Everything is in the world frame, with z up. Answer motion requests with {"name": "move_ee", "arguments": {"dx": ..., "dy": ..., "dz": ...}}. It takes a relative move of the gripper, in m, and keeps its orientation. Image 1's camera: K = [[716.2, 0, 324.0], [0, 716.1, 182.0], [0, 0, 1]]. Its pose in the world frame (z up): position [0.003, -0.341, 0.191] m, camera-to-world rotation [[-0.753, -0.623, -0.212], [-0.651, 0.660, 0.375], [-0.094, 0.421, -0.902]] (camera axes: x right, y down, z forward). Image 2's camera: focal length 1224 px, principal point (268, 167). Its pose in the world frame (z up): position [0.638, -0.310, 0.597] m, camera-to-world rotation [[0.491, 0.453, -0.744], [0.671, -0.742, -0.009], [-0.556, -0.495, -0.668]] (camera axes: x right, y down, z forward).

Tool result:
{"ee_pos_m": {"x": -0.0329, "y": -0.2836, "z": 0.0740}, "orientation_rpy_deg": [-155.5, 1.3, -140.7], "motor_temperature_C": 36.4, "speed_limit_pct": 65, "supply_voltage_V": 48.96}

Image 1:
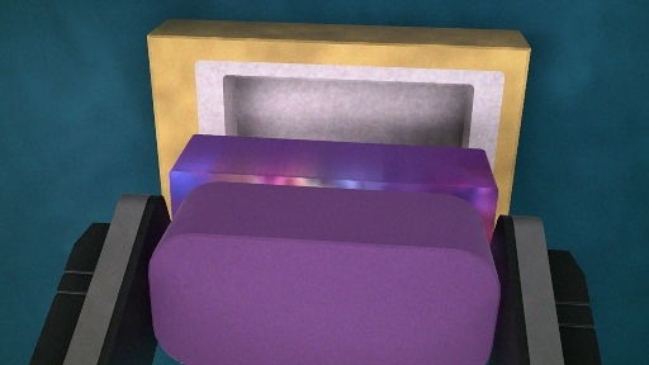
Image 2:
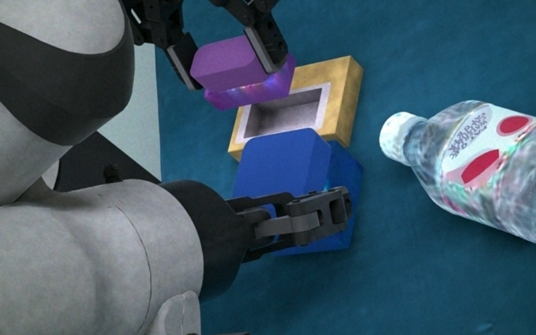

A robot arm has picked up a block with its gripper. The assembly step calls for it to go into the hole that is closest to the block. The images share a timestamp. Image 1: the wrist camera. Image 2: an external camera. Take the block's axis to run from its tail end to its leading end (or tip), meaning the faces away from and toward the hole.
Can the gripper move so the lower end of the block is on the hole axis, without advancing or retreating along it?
{"name": "move_ee", "arguments": {"dx": 0.0018, "dy": -0.0022, "dz": 0.0000}}
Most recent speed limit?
65%
